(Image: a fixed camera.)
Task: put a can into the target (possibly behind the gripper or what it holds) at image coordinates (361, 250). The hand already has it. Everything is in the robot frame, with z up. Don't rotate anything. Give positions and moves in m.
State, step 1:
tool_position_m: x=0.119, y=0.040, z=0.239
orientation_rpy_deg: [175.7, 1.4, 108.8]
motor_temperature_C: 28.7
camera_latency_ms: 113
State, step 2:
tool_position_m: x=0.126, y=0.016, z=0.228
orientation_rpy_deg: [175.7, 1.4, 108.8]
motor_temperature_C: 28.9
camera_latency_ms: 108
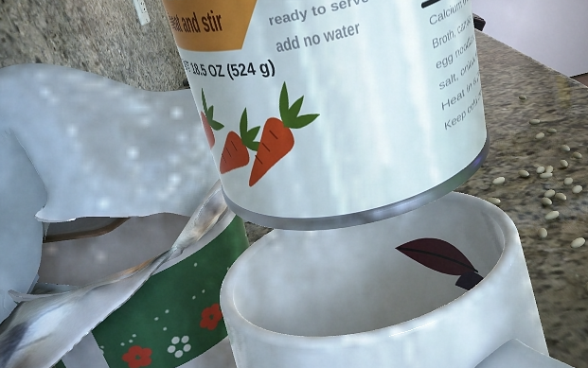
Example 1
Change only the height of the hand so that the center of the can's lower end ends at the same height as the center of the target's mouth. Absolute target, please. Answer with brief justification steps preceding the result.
Now at x=0.126, y=0.016, z=0.228
Move by x=0.000, y=0.000, z=-0.028
x: 0.126 + 0.000 = 0.126
y: 0.016 + 0.000 = 0.016
z: 0.228 - 0.028 = 0.200
=> x=0.126, y=0.016, z=0.200

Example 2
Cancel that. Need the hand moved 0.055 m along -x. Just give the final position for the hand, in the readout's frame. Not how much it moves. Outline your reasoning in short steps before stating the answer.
Now at x=0.126, y=0.016, z=0.228
Move by x=-0.055, y=0.000, z=0.000
x: 0.126 - 0.055 = 0.071
y: 0.016 + 0.000 = 0.016
z: 0.228 + 0.000 = 0.228
=> x=0.071, y=0.016, z=0.228

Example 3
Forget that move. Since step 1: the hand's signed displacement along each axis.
x=0.007, y=-0.024, z=-0.011
